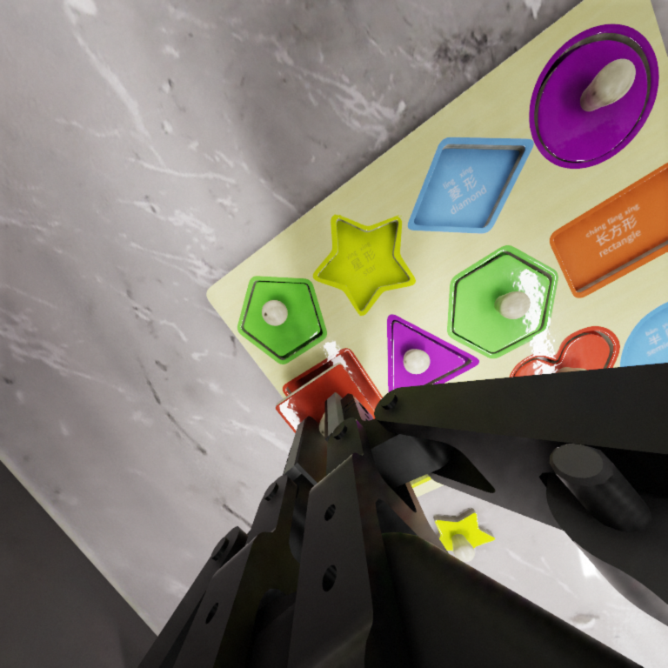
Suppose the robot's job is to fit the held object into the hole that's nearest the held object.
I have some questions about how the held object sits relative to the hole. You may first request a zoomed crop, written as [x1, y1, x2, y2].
[250, 350, 430, 530]
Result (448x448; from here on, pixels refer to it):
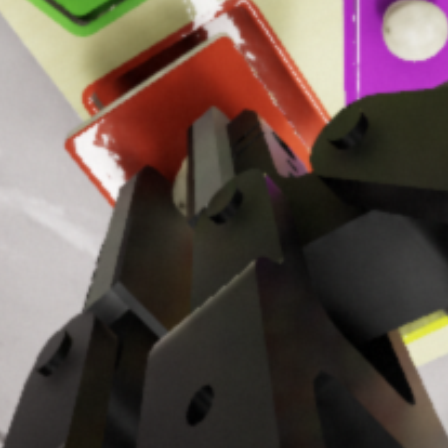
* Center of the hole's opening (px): (214, 123)
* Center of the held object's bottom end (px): (197, 153)
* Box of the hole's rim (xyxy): [86, 1, 342, 233]
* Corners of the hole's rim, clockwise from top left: (86, 96), (242, 1), (342, 151), (189, 233)
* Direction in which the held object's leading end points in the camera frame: [-0.11, -0.19, 0.98]
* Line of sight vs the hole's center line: 30.0°
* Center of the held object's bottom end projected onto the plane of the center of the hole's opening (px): (200, 127)
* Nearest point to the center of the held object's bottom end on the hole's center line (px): (211, 149)

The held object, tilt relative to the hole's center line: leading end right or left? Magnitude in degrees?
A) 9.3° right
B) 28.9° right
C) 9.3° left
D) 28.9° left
C

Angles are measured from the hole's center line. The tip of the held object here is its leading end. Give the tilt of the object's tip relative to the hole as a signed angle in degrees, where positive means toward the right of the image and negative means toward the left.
-9.3°

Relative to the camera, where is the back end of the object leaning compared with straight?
Toward the camera

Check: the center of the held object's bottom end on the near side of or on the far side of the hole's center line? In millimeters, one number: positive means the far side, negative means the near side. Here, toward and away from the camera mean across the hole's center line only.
1

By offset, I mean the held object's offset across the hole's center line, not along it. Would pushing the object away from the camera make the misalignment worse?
Yes

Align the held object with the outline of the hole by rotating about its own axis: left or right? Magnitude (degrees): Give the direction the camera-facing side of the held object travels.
Left, 0.2°

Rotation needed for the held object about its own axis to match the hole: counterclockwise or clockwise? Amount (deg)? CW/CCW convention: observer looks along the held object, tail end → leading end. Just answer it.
Counterclockwise, 0.2°

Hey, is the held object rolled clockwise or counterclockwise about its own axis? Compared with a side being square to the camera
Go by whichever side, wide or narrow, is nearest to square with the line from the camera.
Counterclockwise
